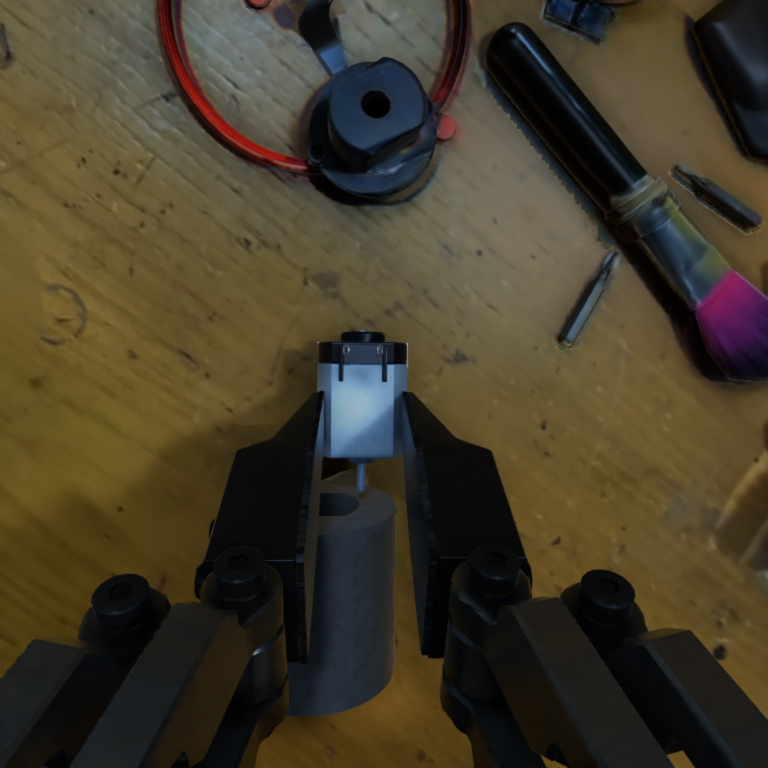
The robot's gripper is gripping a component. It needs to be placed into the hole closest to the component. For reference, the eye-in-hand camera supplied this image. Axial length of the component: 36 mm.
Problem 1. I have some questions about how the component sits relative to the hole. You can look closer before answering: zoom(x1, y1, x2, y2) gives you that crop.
zoom(160, 250, 470, 560)
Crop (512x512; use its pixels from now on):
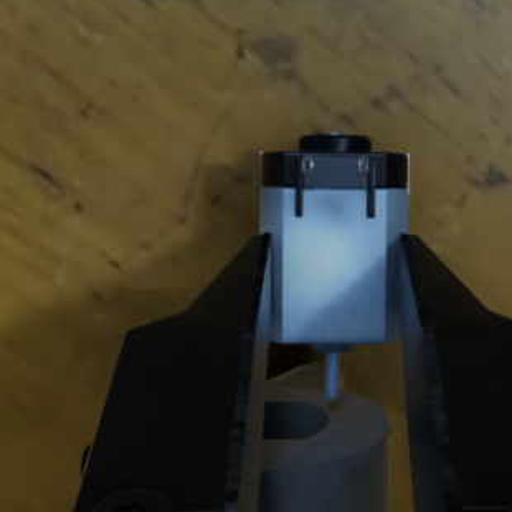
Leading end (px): (332, 399)
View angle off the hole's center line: 71°
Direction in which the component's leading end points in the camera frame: [-0.01, 1.00, 0.03]
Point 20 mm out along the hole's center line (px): (252, 276)
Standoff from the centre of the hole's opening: 3.0 mm
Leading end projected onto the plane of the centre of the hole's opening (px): (332, 420)
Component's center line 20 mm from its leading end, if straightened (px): (333, 254)

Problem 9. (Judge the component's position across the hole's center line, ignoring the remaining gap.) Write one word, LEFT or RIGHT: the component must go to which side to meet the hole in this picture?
LEFT

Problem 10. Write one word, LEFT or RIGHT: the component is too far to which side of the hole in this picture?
RIGHT

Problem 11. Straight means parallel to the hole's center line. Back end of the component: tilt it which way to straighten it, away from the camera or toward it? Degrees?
Toward the camera, 7°
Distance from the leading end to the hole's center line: 10.9 mm
